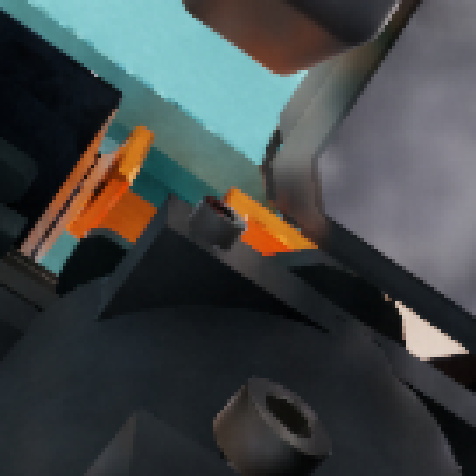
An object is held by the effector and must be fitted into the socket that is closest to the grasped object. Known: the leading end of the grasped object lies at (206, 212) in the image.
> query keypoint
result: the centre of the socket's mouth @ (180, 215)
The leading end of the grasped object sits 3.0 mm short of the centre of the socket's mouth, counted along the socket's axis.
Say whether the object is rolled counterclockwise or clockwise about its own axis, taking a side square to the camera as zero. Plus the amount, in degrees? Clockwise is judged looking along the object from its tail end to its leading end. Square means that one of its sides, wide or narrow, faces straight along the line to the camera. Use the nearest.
Clockwise, 15.9°
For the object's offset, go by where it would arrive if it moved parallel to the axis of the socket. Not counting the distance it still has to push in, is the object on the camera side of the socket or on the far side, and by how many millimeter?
On the camera side, 8 mm.
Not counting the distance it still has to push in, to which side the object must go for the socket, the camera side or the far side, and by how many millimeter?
To the far side, 8 mm.
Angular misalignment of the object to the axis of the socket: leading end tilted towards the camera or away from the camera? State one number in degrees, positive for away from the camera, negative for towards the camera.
0.4
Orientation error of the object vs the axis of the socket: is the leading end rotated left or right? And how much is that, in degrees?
Left, 0.5°
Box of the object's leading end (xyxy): [95, 123, 319, 279]
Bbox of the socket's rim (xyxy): [66, 121, 295, 285]
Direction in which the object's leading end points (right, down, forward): [0.32, -0.67, 0.67]
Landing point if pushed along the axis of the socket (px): (210, 204)
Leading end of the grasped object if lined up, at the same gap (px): (176, 223)
